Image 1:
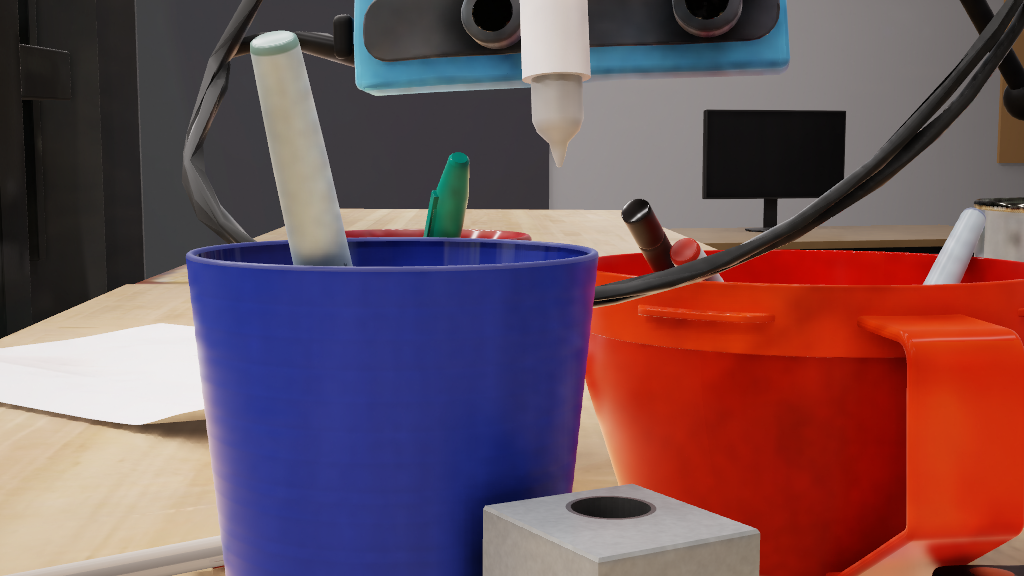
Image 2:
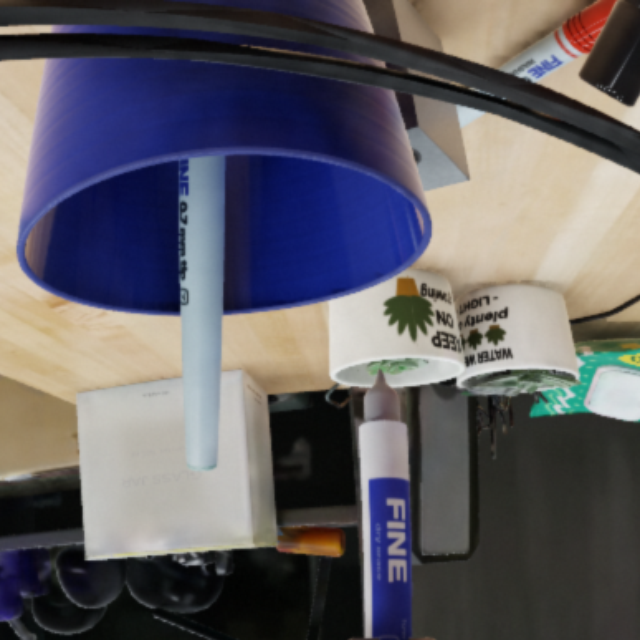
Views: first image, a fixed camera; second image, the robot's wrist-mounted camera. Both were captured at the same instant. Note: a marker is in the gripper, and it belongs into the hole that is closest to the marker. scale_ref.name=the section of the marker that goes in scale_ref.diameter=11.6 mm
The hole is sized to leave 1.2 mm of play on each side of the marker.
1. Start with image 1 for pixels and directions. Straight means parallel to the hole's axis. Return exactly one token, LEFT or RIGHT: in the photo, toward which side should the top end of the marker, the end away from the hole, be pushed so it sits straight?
RIGHT
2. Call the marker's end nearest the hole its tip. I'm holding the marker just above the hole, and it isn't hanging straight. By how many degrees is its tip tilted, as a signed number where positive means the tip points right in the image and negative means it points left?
3°
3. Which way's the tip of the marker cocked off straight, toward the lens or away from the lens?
Toward
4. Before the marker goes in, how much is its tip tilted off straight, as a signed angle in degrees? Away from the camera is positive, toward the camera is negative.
-7°
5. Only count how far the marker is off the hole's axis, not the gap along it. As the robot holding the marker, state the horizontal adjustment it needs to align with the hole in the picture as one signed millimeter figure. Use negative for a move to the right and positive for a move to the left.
-9.4 mm
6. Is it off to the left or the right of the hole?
left
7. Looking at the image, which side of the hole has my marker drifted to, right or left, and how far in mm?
Left, 9.4 mm
